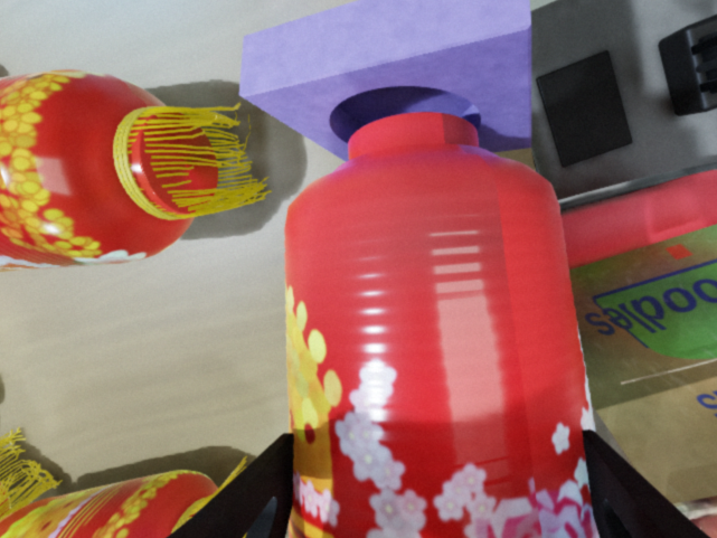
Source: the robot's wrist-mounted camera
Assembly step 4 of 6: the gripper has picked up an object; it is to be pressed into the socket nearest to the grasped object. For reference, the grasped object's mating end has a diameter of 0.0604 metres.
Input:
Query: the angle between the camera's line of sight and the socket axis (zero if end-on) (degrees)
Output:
65
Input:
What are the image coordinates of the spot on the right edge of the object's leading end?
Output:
(476, 137)
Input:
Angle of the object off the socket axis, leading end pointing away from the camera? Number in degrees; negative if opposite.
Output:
0
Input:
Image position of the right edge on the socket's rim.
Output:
(480, 126)
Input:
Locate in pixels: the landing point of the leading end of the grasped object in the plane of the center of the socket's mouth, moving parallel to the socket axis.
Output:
(412, 135)
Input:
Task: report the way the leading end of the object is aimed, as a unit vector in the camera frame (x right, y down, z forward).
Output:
[-0.08, -0.98, 0.17]
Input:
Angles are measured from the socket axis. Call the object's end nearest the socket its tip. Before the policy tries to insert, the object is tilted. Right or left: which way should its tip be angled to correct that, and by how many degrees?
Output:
Right, 4 degrees
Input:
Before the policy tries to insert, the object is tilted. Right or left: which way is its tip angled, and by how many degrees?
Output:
Left, 4 degrees
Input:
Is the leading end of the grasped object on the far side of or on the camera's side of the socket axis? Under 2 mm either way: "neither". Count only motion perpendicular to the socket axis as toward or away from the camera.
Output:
Far side
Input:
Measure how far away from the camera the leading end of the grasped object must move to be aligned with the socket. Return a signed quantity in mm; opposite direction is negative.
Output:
-7.8
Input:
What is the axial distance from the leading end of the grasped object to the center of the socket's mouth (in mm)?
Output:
3.0
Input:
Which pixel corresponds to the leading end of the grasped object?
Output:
(413, 142)
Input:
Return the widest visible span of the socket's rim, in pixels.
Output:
152
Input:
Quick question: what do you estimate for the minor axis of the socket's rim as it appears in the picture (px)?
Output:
69
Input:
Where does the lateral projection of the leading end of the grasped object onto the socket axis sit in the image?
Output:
(405, 134)
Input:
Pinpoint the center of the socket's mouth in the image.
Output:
(405, 128)
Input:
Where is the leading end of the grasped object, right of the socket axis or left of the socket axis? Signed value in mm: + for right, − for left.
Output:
+3.0
